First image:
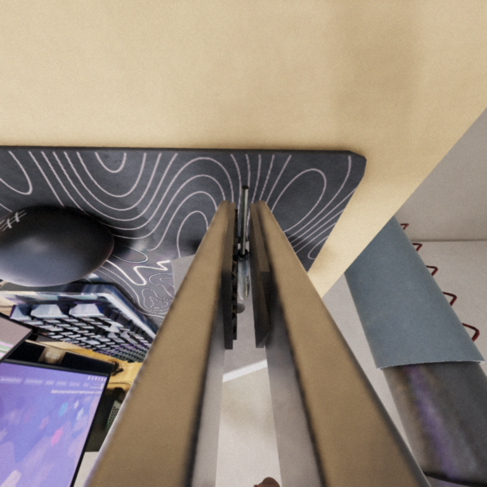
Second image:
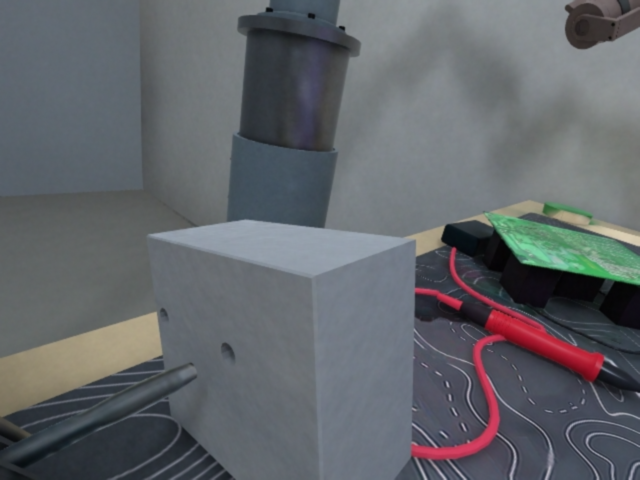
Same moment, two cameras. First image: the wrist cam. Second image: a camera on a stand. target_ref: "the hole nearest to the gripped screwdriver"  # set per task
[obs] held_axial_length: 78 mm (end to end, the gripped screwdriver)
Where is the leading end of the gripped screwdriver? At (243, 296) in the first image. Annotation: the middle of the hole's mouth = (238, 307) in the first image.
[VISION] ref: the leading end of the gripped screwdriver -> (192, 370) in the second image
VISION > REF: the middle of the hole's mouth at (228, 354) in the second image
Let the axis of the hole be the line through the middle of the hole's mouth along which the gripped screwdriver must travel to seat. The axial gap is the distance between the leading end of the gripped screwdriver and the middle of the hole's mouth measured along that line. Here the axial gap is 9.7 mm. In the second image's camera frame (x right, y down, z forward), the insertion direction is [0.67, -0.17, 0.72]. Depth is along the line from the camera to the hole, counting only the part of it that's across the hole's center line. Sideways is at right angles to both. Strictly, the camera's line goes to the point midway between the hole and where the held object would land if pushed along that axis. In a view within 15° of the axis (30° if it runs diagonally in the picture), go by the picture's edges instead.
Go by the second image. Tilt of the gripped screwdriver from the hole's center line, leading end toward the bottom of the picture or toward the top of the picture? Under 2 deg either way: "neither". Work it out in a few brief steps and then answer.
Leading end at (192, 370)
30 mm back along its center line: (71, 429)
If it were straight, that would be at (71, 428)
The difference has a component of 1.6 px toward the bottom of the picture
At about 4.44 px/mm, that's 1.6 / 4.44 = 0.4 mm
Its back end leans asin(0.4 / 30) = 1° that way, so its leading end points toward the top of the picture
So: neither
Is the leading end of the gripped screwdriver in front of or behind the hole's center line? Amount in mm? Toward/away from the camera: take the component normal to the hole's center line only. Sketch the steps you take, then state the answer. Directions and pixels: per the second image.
The second image: leading end at (192, 370), hole at (228, 354)
The first image: leading end at (243, 296), hole at (238, 307)
Let g be the gap along the axis, d the offset away from the second image's camera, and s the offset downward in the second image
s ≈ -0.3 mm
In the second image it looks 10.6 mm out along the axis: 0.89 g + 0.45 d = 10.6
In the first image it looks 3.4 mm across the axis (right is positive): 0.72 d - 0.7 s = 3.4
Solving: g = 9.7 mm, d = 4.4 mm
So: Behind, 4.4 mm
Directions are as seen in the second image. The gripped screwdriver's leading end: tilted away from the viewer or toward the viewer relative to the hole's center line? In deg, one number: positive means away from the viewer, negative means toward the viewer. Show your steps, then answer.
Leading end at (192, 370)
30 mm back along its center line: (71, 429)
If it were straight, that would be at (71, 428)
The difference has a component of 0.3 px away from the viewer
At about 0.61 px/mm, that's 0.3 / 0.61 = 0.5 mm
Its back end leans asin(0.5 / 30) = 1° that way, so its leading end points toward the viewer
So: -1
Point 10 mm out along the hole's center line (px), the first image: (238, 301)
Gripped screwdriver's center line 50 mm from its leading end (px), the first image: (243, 246)
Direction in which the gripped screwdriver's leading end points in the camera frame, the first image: [0.00, 0.61, 0.79]
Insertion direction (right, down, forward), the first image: [0.01, 0.59, 0.81]
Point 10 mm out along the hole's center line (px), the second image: (197, 369)
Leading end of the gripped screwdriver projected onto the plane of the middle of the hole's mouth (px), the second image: (221, 356)
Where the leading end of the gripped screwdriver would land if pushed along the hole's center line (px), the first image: (243, 302)
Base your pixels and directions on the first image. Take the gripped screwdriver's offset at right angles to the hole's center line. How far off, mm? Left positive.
-3.3 mm
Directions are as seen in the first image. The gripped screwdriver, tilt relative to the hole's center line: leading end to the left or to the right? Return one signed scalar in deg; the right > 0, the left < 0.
0
